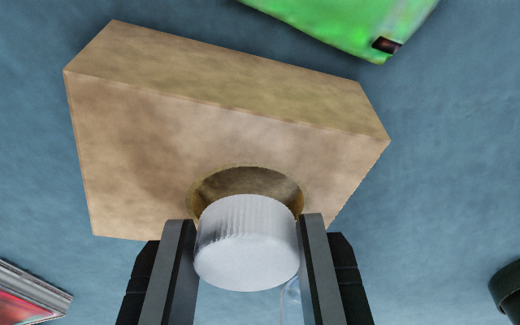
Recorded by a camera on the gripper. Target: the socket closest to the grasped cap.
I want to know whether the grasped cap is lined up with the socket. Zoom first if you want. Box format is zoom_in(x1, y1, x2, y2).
zoom_in(140, 85, 380, 325)
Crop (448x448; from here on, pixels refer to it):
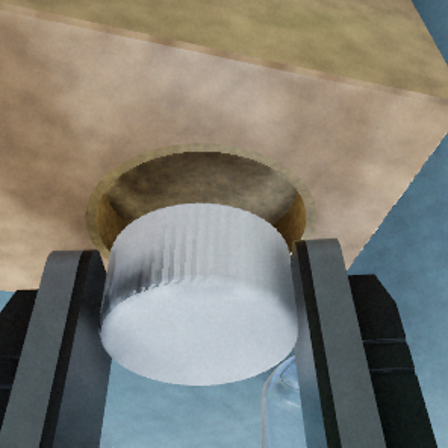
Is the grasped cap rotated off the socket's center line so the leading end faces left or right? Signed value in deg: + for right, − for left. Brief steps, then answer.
Leading end at [200, 258]
10 mm back along its center line: [199, 308]
If it were straight, that would be at [200, 309]
The difference has a component of 0.5 px left
At about 6.04 px/mm, that's 0.5 / 6.04 = 0.1 mm
Its rear end leans asin(0.1 / 10) = 1° that way, so its leading end points right
Answer: 1
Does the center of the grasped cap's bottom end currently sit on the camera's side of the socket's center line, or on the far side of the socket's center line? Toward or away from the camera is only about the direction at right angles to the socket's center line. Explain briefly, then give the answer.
Leading end at [200, 258], socket at [202, 226]
Gap along the axis ≈ 4.2 mm
Pushed straight in, it lands at [200, 239]
Its miss has a component of 12.7 px away from the camera
Scale that way ≈ 3.42 px/mm
Offset = 12.7 / 3.42 = 3.7 mm
Answer: far side
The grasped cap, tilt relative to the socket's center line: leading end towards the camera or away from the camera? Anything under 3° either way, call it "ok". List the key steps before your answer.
If it were straight, the grasped cap would be seen about 55° from end-on
It's seen about 53° from end-on
Its rear end leans 55 - 53 = 2° towards the camera, so its leading end points away from the camera
Answer: ok
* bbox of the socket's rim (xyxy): [96, 151, 306, 285]
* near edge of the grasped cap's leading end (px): [200, 197]
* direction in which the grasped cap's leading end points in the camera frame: [-0.02, -0.66, 0.75]
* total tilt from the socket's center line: 2°
